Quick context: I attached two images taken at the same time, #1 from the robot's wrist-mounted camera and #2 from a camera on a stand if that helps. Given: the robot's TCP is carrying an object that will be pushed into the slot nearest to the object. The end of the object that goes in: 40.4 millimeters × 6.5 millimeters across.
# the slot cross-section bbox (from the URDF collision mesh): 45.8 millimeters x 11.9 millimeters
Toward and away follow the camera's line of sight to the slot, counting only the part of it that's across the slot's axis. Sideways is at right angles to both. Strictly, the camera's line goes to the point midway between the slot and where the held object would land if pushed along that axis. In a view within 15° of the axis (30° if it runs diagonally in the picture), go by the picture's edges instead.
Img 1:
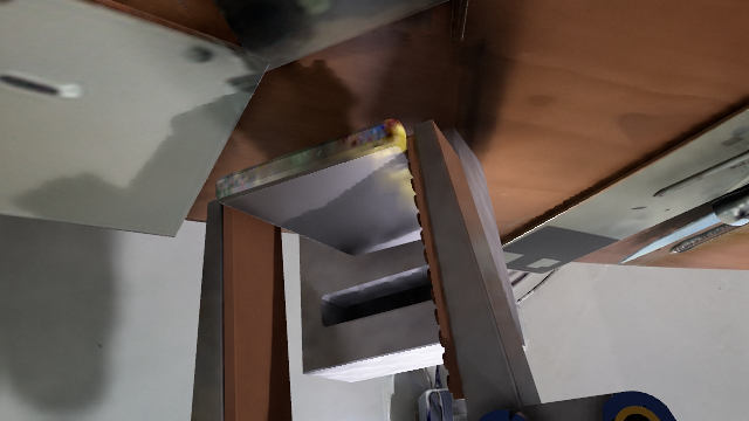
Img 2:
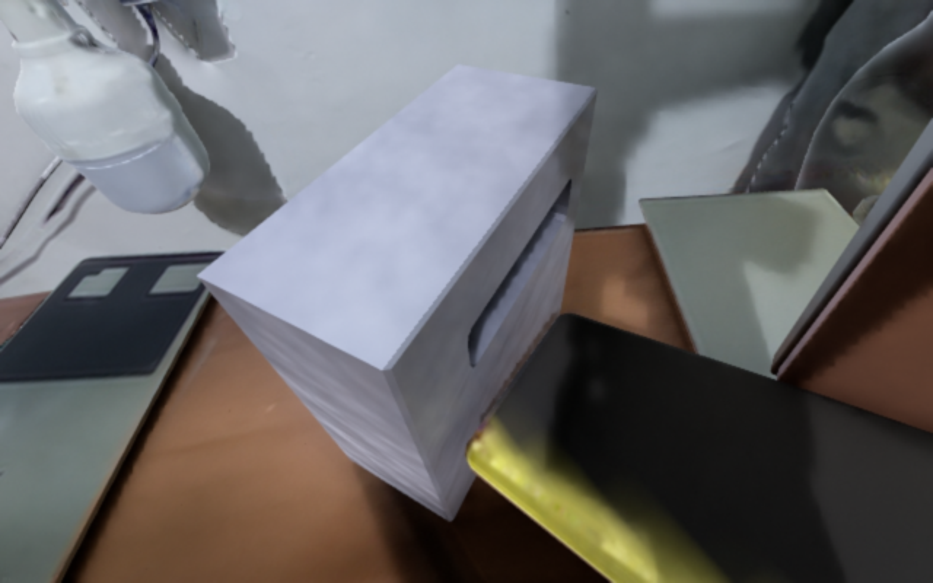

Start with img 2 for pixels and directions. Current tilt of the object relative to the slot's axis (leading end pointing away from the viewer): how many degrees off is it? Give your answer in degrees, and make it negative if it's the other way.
9

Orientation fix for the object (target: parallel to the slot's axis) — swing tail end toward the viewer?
No

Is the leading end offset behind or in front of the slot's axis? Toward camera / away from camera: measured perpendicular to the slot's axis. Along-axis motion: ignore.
Behind

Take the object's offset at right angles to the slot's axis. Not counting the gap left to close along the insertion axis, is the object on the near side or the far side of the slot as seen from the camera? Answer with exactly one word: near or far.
far

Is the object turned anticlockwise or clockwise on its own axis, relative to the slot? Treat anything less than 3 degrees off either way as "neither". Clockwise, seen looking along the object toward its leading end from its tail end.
neither

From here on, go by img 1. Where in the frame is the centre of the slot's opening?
(375, 297)

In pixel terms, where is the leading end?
(402, 236)

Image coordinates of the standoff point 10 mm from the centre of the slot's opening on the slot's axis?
(360, 290)

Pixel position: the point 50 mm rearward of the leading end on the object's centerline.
(333, 185)

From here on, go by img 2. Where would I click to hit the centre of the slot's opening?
(526, 264)

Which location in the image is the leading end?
(515, 379)

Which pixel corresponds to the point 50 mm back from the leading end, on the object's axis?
(819, 537)

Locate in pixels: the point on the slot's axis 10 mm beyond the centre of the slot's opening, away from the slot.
(576, 281)

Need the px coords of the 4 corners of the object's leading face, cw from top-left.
(559, 307), (559, 326), (463, 464), (457, 449)

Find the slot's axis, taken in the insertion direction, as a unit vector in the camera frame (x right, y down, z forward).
[-0.87, -0.34, 0.36]

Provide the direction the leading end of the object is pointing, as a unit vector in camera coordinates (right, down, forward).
[-0.80, -0.34, 0.50]

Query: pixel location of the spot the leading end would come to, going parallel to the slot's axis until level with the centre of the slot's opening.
(492, 368)

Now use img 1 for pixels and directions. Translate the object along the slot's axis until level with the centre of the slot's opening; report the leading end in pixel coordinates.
(409, 241)
